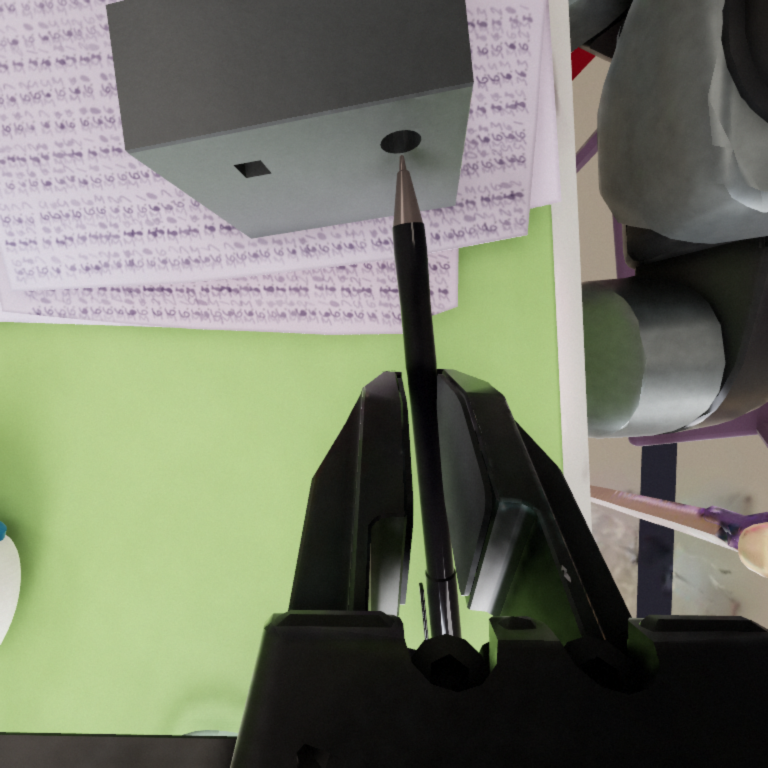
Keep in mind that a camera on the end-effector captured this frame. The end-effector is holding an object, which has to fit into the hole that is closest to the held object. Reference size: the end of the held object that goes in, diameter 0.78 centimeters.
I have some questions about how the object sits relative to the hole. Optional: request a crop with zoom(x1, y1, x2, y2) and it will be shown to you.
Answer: zoom(290, 90, 490, 290)
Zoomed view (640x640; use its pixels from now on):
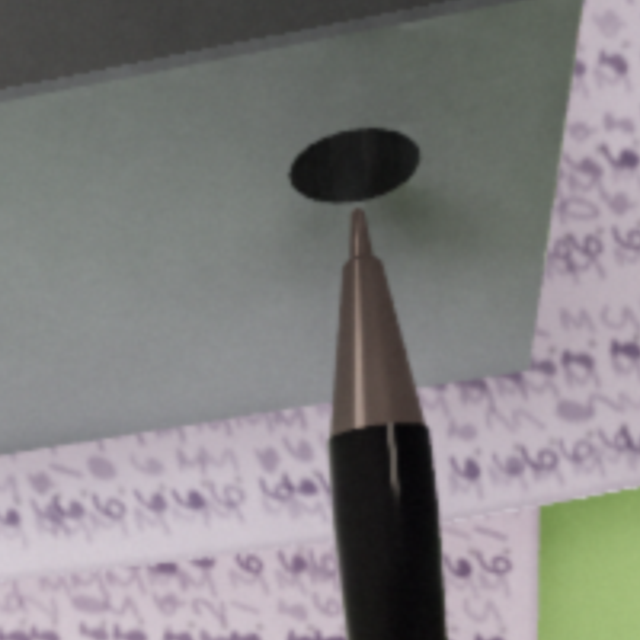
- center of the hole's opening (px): (354, 167)
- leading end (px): (356, 207)
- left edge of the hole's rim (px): (289, 179)
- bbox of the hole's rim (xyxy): [288, 128, 420, 203]
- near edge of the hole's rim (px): (350, 129)
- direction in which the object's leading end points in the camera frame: [-0.11, -0.98, -0.17]
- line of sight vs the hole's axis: 62°
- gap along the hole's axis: 1.6 mm
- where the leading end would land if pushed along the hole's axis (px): (354, 185)
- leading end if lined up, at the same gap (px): (357, 190)
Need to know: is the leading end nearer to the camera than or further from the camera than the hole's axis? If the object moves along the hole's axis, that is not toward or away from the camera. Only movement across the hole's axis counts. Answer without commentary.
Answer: further
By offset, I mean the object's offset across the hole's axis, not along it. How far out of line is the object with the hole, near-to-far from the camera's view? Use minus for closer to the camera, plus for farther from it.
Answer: +2.3 mm
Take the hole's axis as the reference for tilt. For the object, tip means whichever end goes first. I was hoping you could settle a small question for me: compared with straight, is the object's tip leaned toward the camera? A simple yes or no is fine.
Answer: Yes
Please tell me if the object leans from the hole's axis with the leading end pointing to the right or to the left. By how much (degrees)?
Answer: right, 1°
